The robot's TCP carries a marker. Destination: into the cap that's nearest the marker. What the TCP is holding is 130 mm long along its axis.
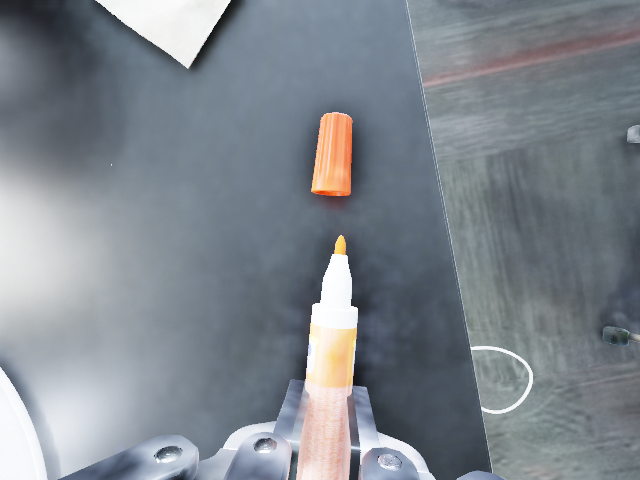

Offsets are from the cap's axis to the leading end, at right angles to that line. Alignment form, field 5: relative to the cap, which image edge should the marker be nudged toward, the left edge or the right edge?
Left edge
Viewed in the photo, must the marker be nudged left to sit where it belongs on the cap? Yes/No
Yes
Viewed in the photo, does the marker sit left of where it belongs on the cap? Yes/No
No
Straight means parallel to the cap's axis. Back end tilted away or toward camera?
toward
